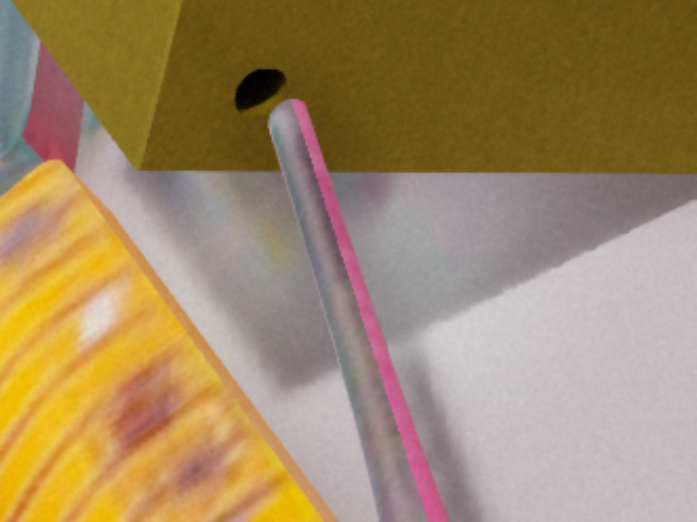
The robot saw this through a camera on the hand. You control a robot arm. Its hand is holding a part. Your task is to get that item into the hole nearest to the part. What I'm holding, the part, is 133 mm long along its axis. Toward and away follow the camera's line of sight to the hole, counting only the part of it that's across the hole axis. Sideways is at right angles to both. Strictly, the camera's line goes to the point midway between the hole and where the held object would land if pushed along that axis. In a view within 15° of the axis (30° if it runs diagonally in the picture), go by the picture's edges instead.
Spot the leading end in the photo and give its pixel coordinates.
[287, 116]
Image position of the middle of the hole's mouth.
[260, 92]
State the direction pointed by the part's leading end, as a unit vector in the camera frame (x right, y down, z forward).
[-0.18, -0.49, 0.85]
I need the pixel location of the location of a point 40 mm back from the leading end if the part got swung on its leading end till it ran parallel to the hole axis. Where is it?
[514, 376]
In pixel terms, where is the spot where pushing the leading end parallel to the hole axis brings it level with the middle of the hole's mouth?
[263, 88]
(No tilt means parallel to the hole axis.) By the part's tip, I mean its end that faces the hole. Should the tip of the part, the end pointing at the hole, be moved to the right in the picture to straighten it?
No
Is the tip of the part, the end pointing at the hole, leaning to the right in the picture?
Yes
